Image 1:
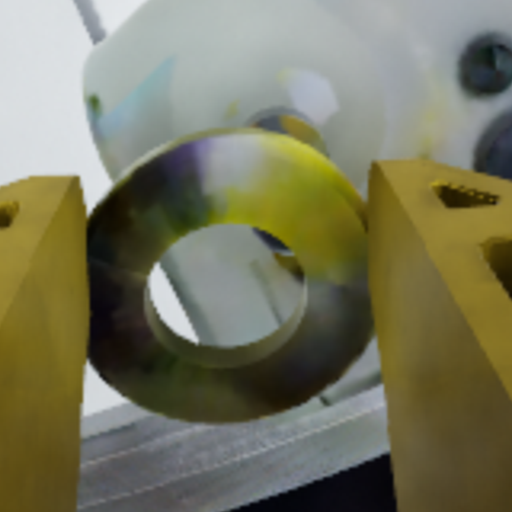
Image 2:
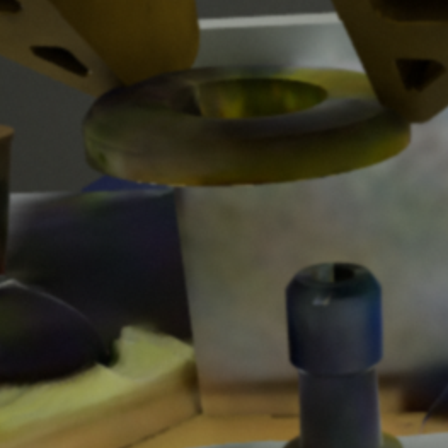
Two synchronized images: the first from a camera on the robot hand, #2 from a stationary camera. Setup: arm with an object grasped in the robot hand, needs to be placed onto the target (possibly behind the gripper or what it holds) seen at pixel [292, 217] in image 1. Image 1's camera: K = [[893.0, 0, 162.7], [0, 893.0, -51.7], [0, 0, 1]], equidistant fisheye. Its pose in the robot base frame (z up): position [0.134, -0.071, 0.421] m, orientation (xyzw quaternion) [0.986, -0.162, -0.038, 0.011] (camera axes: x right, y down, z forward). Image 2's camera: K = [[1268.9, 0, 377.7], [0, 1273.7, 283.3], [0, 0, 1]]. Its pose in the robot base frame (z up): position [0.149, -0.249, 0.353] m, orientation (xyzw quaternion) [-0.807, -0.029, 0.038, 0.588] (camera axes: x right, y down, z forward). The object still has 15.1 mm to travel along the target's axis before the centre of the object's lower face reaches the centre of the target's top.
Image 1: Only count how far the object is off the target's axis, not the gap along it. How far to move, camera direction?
1 mm toward the camera.
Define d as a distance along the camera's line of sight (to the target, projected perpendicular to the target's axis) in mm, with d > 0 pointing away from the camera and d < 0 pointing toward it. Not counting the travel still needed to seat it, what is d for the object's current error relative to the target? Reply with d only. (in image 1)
1
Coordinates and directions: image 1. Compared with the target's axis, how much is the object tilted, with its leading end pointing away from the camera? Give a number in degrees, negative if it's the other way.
-2
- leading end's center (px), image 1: (223, 277)
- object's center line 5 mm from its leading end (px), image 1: (223, 296)
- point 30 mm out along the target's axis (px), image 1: (313, 314)
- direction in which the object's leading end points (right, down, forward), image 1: [0.06, -0.07, 1.00]
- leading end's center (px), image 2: (249, 145)
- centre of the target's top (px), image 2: (334, 274)
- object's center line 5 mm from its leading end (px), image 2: (246, 101)
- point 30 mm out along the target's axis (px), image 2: (323, 9)
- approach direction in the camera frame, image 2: [0.03, 0.95, 0.30]
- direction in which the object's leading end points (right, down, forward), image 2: [0.03, 0.94, 0.34]
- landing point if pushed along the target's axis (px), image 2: (257, 272)
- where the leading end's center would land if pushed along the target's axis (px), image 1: (224, 233)
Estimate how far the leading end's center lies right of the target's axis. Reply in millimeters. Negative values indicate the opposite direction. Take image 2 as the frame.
-9
